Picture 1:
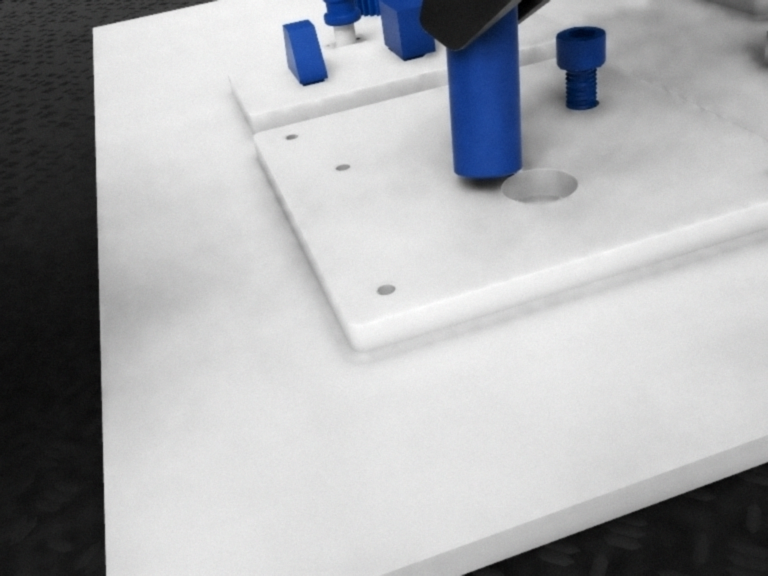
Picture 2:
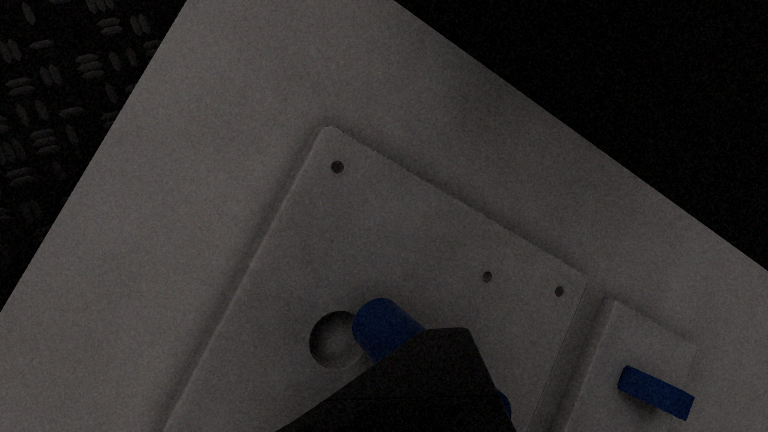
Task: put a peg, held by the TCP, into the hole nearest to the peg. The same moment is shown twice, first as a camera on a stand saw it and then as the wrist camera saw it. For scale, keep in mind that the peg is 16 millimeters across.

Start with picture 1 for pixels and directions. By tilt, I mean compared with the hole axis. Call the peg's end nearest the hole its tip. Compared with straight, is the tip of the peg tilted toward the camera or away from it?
The tip is tilted 13° toward the camera.
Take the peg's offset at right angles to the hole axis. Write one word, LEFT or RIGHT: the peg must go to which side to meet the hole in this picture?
RIGHT
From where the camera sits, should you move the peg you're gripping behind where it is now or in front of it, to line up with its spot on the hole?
In front
